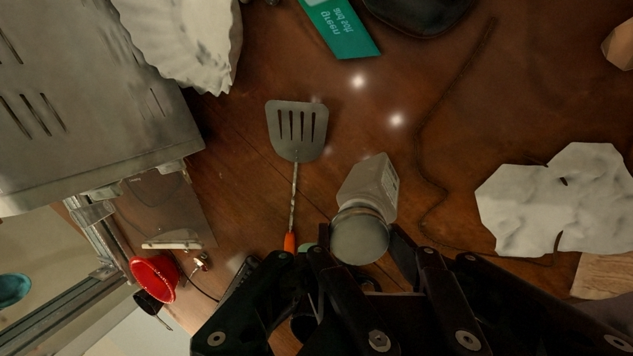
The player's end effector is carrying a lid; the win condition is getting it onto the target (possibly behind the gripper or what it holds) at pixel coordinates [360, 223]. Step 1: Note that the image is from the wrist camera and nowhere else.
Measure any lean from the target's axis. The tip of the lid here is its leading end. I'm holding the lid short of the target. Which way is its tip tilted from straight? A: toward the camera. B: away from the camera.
B
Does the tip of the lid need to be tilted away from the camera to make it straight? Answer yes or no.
no
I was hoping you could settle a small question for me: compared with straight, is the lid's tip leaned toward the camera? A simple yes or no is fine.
No
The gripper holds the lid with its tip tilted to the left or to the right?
The tip is tilted to the left.
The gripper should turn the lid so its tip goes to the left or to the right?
So the tip goes to the right.
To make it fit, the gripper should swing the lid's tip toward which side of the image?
Right
